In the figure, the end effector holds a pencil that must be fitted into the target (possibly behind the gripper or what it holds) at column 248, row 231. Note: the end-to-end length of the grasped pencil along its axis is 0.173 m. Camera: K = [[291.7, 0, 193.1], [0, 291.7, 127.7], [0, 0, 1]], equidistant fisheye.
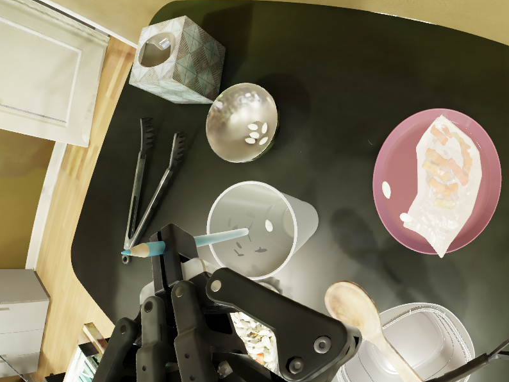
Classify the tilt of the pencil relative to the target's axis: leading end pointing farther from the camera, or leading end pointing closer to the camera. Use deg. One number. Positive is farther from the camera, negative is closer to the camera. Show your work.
Leading end at (245, 231)
50 mm back along its center line: (226, 235)
If it were straight, that would be at (216, 236)
The difference has a component of 9.7 px closer to the camera
At about 1.07 px/mm, that's 9.7 / 1.07 = 9.1 mm
Its rear end leans asin(9.1 / 50) = 10° that way, so its leading end points farther from the camera
Final answer: 10
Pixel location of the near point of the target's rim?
(293, 221)
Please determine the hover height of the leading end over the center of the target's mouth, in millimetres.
5.5 mm
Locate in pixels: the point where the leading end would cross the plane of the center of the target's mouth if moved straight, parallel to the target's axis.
(248, 231)
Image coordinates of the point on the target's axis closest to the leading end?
(245, 231)
